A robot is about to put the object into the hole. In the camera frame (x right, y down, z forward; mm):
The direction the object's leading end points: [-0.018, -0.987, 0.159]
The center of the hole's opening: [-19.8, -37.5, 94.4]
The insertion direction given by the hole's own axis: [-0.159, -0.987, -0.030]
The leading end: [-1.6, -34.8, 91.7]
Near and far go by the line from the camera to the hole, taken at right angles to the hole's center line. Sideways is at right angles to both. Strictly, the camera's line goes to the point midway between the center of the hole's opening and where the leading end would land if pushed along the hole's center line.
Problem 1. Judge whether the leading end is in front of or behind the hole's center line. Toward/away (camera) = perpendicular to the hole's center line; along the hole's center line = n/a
in front
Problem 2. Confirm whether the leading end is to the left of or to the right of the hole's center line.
right
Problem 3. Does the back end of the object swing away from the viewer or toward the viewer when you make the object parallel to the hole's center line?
away
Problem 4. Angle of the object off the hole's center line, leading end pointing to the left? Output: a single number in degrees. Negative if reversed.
-9
